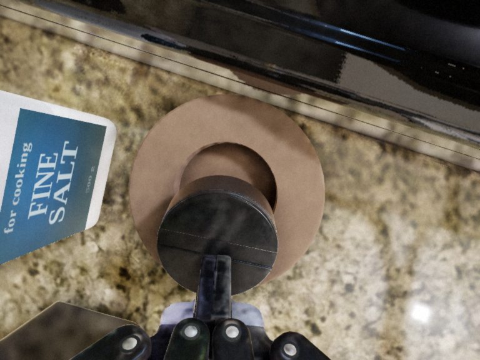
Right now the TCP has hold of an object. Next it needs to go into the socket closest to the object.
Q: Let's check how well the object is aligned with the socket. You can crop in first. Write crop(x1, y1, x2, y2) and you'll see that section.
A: crop(40, 70, 330, 360)
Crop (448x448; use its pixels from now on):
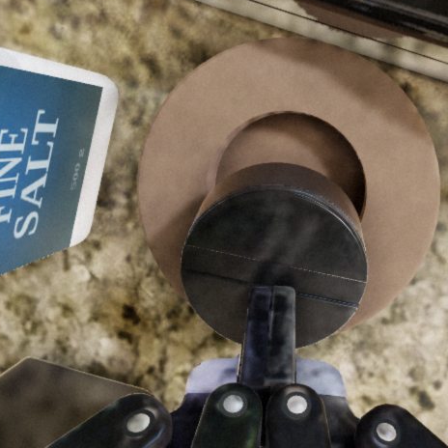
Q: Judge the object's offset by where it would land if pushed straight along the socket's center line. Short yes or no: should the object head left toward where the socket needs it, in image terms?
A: No
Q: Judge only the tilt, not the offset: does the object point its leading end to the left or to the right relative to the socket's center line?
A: left
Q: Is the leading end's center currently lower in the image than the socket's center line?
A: yes
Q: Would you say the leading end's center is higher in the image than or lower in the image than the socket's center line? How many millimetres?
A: 14.8 mm lower
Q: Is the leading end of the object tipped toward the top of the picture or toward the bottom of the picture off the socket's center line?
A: up
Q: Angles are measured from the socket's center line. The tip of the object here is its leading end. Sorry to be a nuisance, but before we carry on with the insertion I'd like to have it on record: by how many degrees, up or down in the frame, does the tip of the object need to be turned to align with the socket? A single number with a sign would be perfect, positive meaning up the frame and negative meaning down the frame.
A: -18°
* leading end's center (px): (278,239)
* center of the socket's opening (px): (285,192)
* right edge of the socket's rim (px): (367,192)
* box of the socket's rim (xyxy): [206, 110, 366, 271]
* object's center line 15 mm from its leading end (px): (275,264)
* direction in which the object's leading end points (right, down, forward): [0.01, -0.37, 0.93]
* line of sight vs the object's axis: 30 deg
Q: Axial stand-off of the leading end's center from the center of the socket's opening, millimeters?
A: Unclear from nearly end-on: roughly 4 to 22 mm. A look from the side would settle it.
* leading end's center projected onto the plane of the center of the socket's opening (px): (281,234)
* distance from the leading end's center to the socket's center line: 14.8 mm
